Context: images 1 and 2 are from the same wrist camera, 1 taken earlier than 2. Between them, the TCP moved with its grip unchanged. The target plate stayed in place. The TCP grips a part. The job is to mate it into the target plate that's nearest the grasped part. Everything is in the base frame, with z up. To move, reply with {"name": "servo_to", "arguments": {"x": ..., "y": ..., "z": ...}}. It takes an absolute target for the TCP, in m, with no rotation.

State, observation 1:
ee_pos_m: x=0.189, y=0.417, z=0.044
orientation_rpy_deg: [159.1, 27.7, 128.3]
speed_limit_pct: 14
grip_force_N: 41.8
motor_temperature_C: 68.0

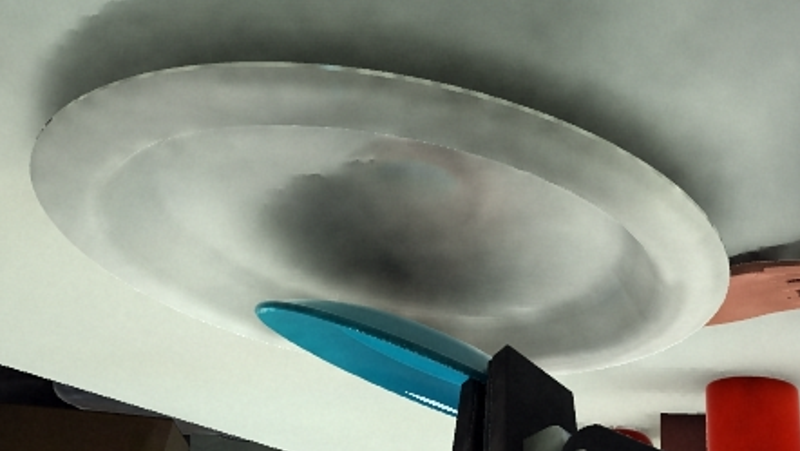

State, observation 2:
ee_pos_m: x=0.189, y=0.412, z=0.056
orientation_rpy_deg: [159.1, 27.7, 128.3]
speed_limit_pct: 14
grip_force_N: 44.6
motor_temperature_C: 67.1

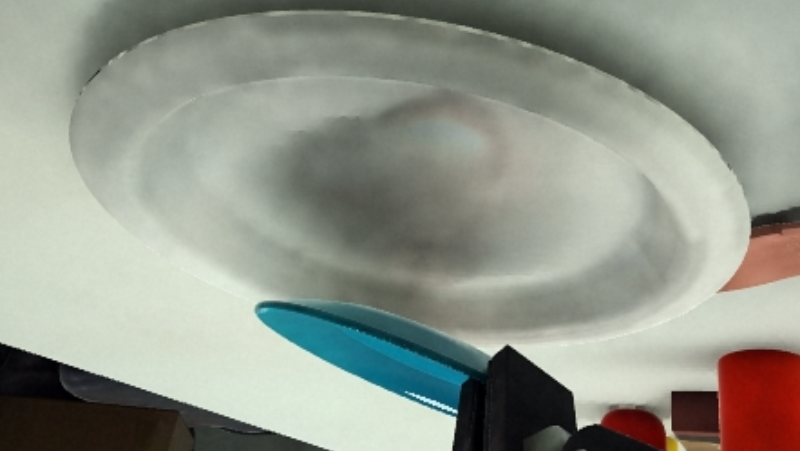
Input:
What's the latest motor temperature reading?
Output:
67.1 C

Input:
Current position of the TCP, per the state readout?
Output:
x=0.189, y=0.412, z=0.056
